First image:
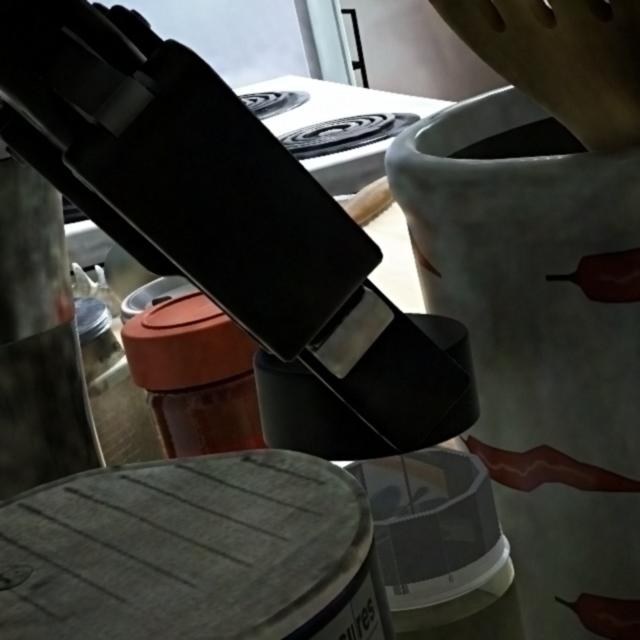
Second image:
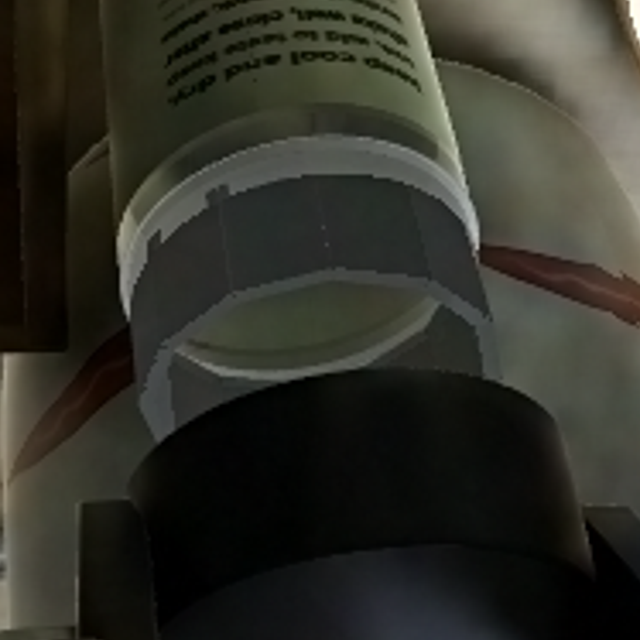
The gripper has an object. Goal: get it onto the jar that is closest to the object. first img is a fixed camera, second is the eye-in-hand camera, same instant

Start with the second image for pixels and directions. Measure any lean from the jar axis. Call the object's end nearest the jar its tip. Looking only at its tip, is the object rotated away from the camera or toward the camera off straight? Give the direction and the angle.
Toward the camera, 4.2°

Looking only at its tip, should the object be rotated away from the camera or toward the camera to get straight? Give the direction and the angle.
Away from the camera, 4.2°

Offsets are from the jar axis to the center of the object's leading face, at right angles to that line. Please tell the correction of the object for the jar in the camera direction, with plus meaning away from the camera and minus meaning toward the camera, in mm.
+2.5 mm

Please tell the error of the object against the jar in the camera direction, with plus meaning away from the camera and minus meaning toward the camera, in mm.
-2.5 mm

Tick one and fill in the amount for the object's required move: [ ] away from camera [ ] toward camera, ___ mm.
Away from camera, 2.5 mm
